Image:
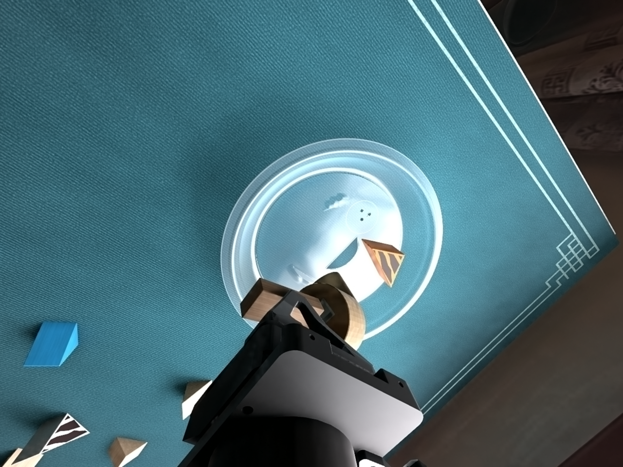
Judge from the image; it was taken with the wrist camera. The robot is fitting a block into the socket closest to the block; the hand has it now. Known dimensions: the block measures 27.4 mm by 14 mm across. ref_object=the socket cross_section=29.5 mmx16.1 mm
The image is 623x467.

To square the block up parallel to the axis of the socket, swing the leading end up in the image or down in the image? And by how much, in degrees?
1 deg up

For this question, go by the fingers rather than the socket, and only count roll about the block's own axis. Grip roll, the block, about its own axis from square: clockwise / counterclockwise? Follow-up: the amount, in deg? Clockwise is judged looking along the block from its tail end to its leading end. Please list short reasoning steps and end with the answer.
Across its leading end, its midline runs from [302, 327] to [321, 304]
Square in the fingers, that would run from [302, 327] to [321, 304]
So it's rolled about 0°
Answer: 0 deg

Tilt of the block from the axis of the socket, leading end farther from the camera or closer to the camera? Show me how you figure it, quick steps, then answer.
Leading end at [311, 315]
50 mm back along its center line: [261, 300]
If it were straight, that would be at [275, 305]
The difference has a component of 17.1 px farther from the camera
At about 1.07 px/mm, that's 17.1 / 1.07 = 16.0 mm
Its tail end leans asin(16.0 / 50) = 19° that way, so its leading end points closer to the camera
Answer: Closer

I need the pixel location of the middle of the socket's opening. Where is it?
[315, 318]

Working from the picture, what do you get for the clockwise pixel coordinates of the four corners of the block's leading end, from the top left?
[318, 298], [324, 310], [304, 333], [299, 320]

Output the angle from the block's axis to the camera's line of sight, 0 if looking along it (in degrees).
50

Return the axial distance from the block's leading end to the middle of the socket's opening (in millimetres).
6.8

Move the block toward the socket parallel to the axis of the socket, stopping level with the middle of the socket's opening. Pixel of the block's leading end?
[315, 316]
